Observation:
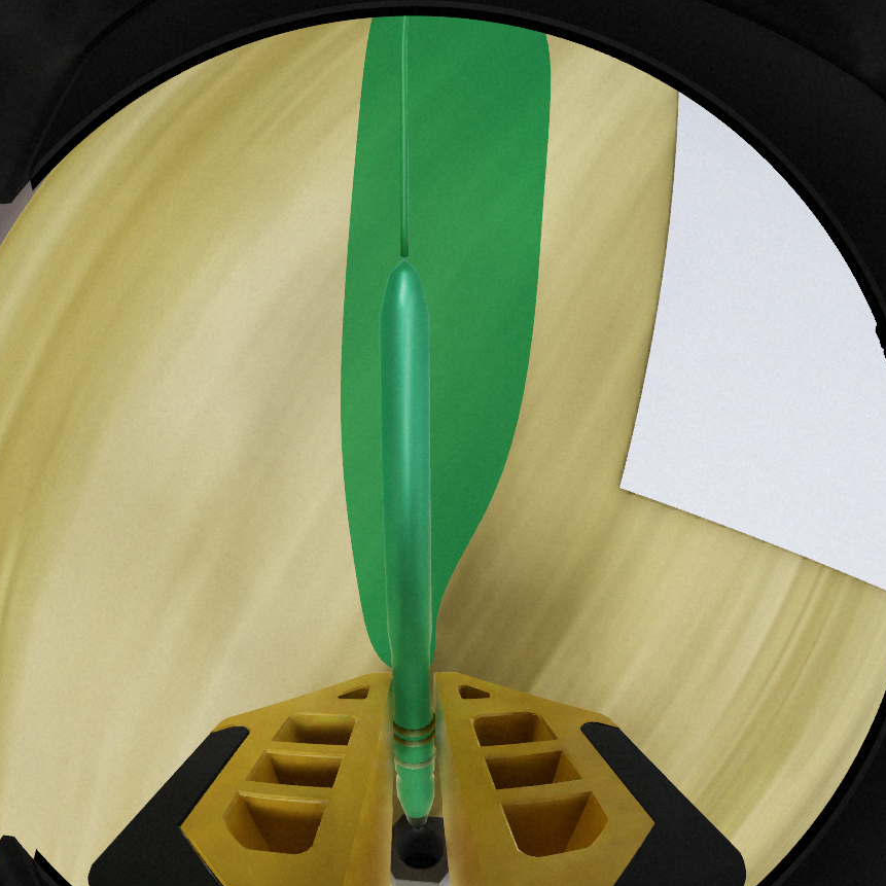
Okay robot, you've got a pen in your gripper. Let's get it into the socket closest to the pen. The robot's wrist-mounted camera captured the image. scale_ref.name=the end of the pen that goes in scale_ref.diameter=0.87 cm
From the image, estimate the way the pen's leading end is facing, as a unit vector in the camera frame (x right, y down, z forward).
[0.00, 0.96, 0.29]
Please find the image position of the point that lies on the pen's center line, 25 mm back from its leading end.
[414, 766]
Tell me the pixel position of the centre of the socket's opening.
[420, 847]
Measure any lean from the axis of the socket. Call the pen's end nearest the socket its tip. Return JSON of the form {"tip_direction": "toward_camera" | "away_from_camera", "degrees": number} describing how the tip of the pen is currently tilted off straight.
{"tip_direction": "toward_camera", "degrees": 16}
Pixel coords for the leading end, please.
[417, 827]
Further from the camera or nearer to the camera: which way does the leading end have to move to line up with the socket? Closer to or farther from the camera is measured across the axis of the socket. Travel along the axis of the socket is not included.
Nearer
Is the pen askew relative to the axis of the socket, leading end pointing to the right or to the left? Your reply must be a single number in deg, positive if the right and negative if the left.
+1
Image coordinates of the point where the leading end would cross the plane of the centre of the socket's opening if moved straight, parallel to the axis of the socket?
[417, 834]
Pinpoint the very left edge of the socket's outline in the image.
[396, 847]
